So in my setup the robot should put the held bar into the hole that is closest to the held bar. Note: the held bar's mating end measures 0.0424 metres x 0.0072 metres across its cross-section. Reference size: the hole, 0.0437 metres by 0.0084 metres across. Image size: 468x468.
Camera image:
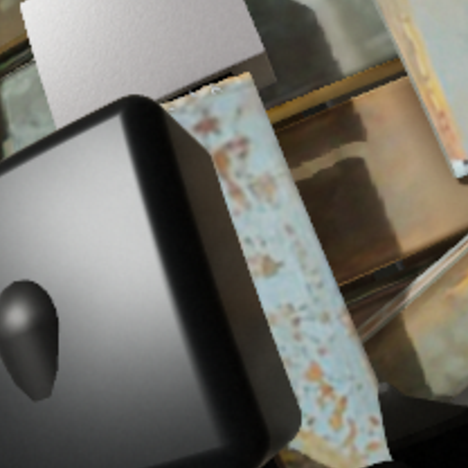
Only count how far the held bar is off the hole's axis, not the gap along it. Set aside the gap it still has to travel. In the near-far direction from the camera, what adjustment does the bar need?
Move it farther from the camera.
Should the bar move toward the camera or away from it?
away
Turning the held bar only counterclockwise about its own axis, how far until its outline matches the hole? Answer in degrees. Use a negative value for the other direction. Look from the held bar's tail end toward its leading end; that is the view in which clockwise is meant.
8
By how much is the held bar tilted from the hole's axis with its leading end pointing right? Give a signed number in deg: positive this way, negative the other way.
1
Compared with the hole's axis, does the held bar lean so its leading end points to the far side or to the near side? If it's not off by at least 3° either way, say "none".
none
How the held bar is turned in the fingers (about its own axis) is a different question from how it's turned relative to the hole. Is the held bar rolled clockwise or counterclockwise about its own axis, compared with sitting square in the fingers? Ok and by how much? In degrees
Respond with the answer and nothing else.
11° clockwise
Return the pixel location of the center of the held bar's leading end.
[188, 94]
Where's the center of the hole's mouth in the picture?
[176, 99]
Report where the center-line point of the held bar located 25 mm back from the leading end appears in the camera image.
[215, 163]
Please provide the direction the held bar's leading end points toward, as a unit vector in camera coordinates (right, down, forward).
[-0.38, -0.92, 0.01]
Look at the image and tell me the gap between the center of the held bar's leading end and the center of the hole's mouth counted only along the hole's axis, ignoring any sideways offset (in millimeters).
3.8
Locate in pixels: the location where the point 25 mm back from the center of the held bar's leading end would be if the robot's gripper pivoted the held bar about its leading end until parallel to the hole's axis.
[216, 163]
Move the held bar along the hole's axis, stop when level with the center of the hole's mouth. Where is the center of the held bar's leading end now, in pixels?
[184, 83]
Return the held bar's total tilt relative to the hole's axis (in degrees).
1
